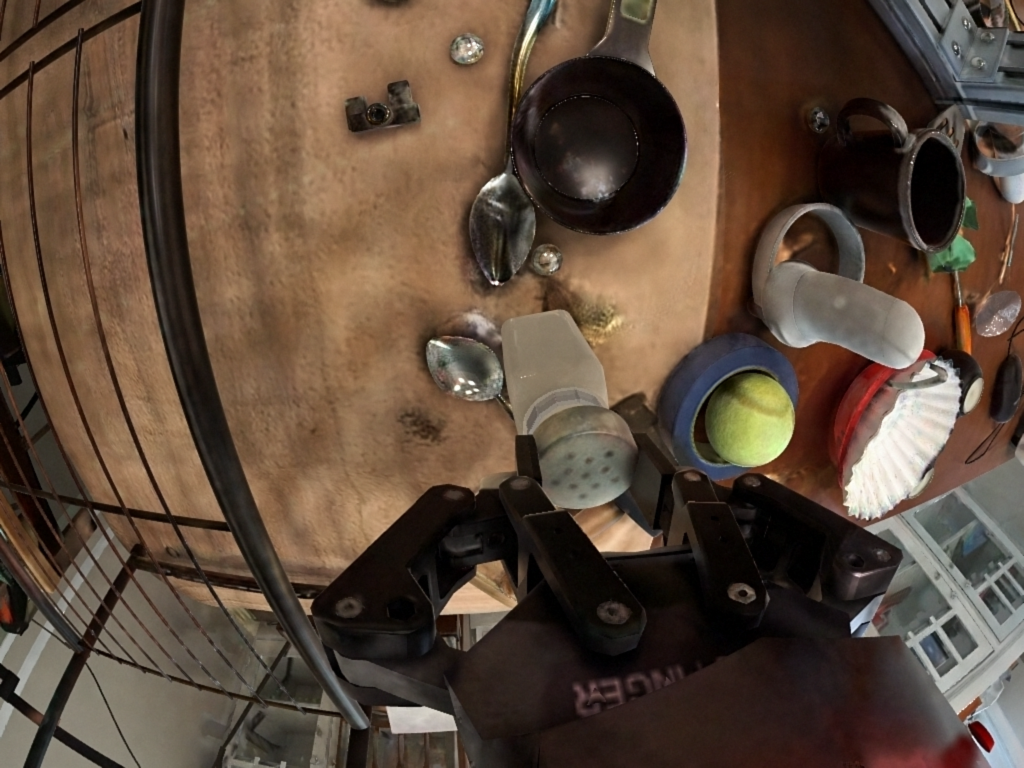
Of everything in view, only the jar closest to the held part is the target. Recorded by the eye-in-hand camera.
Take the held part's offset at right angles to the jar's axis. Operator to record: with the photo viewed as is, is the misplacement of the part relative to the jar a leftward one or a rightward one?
Rightward
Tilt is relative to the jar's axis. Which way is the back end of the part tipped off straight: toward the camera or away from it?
The back end is tipped away from the camera.
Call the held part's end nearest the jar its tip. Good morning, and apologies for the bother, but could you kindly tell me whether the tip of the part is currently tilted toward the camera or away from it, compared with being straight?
Toward
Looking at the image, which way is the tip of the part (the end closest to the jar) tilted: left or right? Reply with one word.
right
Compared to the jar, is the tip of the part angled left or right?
Right.
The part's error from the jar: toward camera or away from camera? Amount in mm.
Toward camera, 1.8 mm.
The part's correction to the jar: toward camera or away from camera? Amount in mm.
Away from camera, 1.8 mm.
